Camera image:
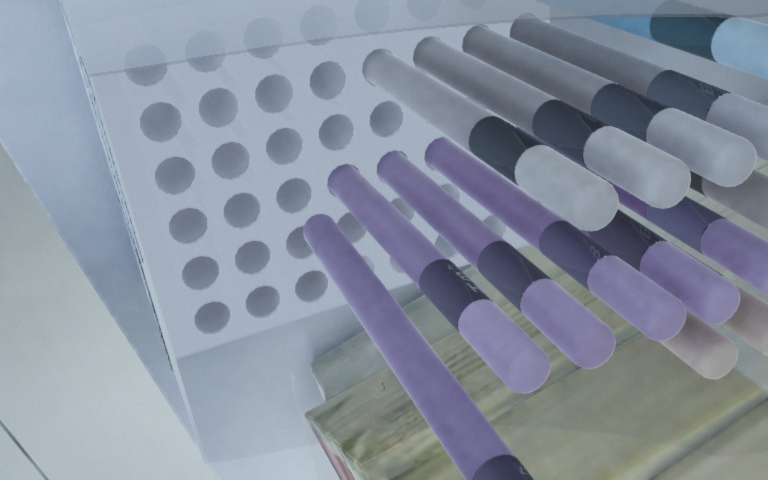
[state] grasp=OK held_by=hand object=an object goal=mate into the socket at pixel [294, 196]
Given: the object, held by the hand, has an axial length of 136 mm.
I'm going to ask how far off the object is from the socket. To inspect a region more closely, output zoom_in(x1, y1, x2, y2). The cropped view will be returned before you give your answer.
zoom_in(250, 120, 380, 250)
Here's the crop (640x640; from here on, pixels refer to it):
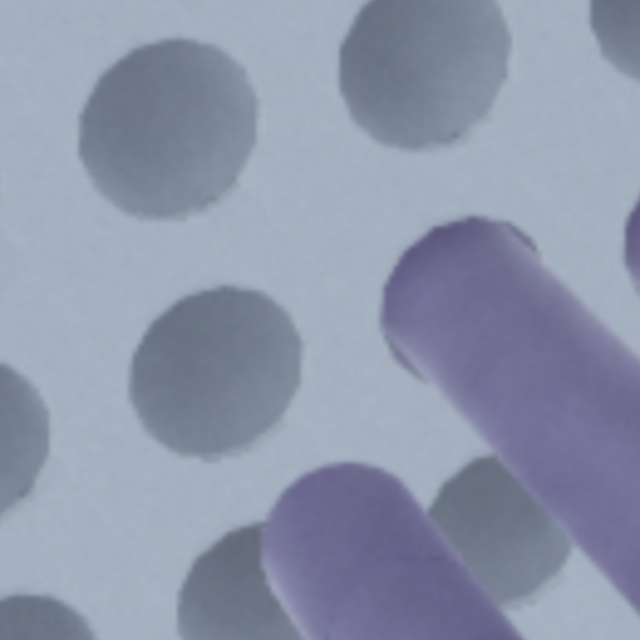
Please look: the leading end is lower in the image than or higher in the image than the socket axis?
Lower
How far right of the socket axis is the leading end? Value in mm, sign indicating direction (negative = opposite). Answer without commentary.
3.2
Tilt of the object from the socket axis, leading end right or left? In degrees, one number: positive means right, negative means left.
1
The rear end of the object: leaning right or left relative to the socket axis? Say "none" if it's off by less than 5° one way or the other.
none
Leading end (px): (333, 529)
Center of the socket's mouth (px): (219, 374)
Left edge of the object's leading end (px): (252, 541)
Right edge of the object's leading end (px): (414, 517)
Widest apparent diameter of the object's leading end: 167 px
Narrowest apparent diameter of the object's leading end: 145 px
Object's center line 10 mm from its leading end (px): (392, 610)
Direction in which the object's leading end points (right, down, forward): [-0.35, -0.41, 0.84]
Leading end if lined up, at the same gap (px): (269, 438)
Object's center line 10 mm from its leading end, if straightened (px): (397, 609)
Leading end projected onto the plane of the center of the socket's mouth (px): (282, 464)
